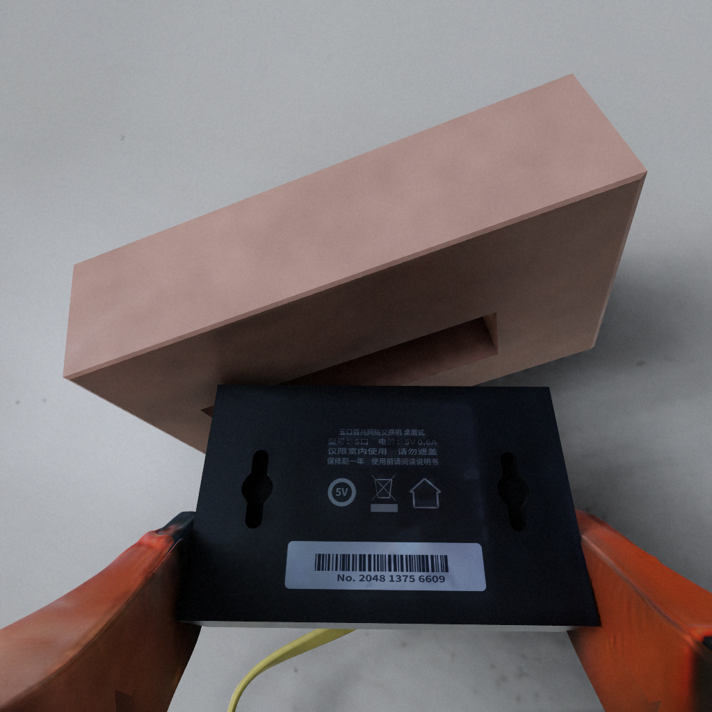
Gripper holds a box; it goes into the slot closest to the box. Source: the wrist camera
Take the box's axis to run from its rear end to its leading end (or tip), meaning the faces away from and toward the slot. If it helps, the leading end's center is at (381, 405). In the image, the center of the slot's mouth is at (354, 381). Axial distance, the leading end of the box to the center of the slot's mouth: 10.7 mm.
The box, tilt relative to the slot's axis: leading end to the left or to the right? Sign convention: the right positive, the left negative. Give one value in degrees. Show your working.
Leading end at (381, 405)
50 mm back along its center line: (384, 615)
If it were straight, that would be at (435, 610)
The difference has a component of 50.9 px to the left
At about 4.63 px/mm, that's 50.9 / 4.63 = 11.0 mm
Its rear end leans asin(11.0 / 50) = 13° that way, so its leading end points to the right
So: 13

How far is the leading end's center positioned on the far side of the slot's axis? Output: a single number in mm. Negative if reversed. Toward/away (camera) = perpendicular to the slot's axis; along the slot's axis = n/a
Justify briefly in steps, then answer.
Leading end at (381, 405), slot at (354, 381)
Gap along the axis ≈ 10.7 mm
Pushed straight in, it lands at (372, 371)
Its miss has a component of 5.2 px nearer to the camera
Scale that way ≈ 1.67 px/mm
Offset = 5.2 / 1.67 = 3.1 mm
So: -3.1

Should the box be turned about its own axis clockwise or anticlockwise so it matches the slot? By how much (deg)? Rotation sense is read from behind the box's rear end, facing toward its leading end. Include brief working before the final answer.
Across its leading end, its midline runs from (228, 404) to (535, 406)
Matched to the slot, that would run from (241, 420) to (542, 388)
So it's rolled about 15° clockwise
So: anticlockwise, 15°

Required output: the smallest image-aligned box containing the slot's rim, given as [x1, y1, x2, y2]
[200, 311, 498, 436]

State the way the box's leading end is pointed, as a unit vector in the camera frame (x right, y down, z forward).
[0.01, -0.86, 0.52]
